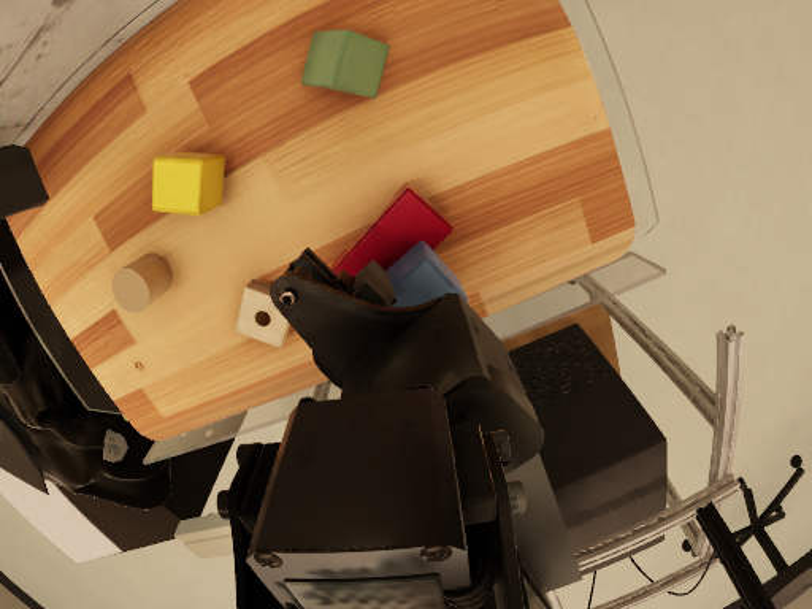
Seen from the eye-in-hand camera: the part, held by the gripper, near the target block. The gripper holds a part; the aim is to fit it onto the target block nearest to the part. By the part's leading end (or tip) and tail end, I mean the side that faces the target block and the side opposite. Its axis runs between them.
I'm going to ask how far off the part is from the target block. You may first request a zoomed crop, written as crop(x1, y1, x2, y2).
crop(220, 150, 510, 440)
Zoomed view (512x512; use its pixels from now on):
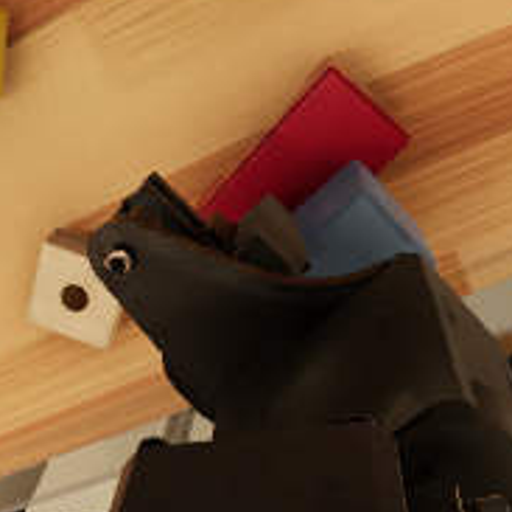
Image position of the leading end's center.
(306, 263)
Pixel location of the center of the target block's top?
(295, 185)
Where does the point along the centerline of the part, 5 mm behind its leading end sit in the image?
(307, 270)
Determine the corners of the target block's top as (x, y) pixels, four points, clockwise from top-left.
(330, 63), (413, 140), (264, 295), (182, 230)
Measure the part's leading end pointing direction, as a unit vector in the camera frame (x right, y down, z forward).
[-0.04, -0.40, 0.92]
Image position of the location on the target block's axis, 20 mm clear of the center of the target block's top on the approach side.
(292, 209)
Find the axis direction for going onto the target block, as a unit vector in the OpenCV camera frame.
[-0.01, -0.40, 0.92]
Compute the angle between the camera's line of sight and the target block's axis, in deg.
17°
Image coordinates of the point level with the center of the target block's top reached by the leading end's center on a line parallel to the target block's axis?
(307, 260)
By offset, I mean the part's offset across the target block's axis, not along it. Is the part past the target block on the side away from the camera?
Yes
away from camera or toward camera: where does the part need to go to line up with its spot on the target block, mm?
toward camera, 21.2 mm
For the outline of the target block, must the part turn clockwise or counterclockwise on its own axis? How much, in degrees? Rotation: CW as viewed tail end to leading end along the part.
counterclockwise, 6°
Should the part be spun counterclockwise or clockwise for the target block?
Counterclockwise
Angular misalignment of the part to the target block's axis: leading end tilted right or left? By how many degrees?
left, 2°
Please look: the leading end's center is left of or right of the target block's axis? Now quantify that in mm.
right, 4.5 mm
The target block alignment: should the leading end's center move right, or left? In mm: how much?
left, 4.5 mm
